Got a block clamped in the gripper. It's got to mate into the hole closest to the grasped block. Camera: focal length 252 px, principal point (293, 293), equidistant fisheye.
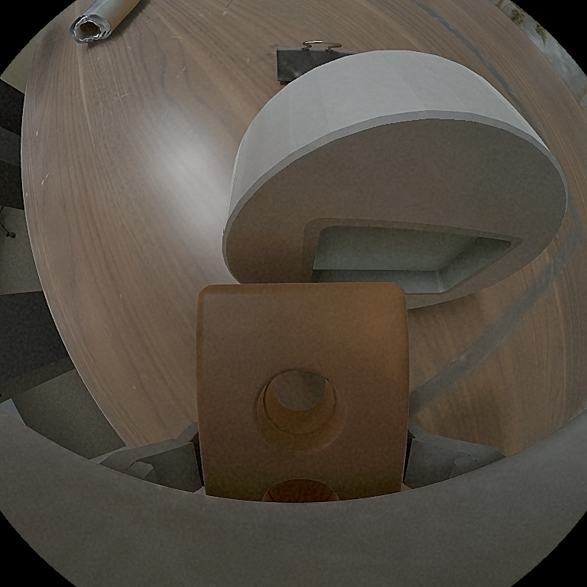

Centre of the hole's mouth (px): (405, 269)
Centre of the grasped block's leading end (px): (301, 295)
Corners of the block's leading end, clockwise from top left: (198, 282), (404, 279), (365, 303), (235, 305)
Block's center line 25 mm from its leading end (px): (302, 375)
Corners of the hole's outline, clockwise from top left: (321, 225), (515, 242), (443, 292), (308, 294)
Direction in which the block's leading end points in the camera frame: [-0.01, -0.98, 0.19]
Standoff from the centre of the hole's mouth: 5.0 mm
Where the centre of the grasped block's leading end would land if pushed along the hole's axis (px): (300, 280)
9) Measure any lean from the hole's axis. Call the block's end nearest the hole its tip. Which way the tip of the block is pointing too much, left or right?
It points too much to the right.
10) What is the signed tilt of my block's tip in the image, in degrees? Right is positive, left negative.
2°
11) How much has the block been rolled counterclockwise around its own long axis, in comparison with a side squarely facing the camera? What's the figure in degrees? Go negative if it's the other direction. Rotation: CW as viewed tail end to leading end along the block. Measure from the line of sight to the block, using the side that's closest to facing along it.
-1
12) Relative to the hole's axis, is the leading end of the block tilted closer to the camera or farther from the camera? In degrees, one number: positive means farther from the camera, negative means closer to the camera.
-7
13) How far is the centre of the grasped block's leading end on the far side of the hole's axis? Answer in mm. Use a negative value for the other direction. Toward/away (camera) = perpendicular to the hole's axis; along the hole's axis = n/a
+0.1
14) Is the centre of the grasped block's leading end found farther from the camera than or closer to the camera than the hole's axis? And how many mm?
0.1 mm farther
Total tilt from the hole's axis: 8 deg
